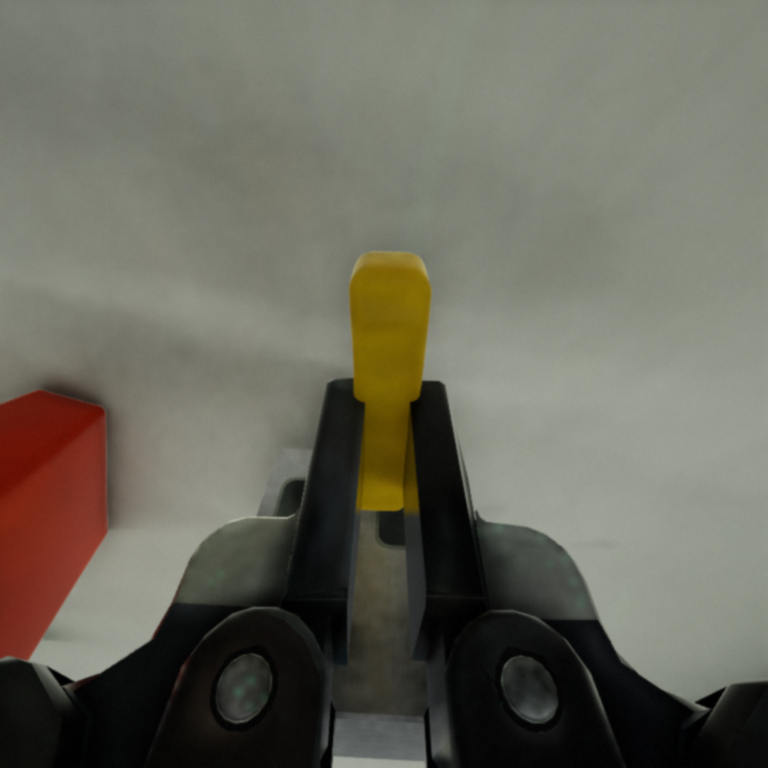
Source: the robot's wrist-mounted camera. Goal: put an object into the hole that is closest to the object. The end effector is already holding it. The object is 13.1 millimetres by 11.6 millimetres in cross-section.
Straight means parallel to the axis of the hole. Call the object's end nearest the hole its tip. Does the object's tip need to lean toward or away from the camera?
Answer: It needs to lean away from the camera.

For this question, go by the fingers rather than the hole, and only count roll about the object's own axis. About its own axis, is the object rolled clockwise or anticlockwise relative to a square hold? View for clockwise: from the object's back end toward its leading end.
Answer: clockwise

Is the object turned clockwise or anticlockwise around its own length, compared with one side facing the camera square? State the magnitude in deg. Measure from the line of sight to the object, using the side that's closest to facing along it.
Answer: clockwise, 1 degree

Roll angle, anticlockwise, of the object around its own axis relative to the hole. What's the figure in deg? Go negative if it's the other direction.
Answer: 0

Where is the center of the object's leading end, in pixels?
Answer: x=380, y=492

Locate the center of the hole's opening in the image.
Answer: x=409, y=513

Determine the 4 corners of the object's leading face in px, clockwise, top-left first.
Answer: x=360, y=471, x=402, y=473, x=402, y=516, x=355, y=513

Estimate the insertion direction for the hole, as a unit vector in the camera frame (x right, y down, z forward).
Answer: [-0.05, 0.78, 0.63]

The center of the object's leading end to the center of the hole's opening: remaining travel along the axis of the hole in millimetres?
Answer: 8.2 mm

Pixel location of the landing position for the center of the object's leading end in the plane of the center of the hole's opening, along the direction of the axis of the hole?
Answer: x=379, y=512

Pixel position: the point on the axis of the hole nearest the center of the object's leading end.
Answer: x=413, y=493
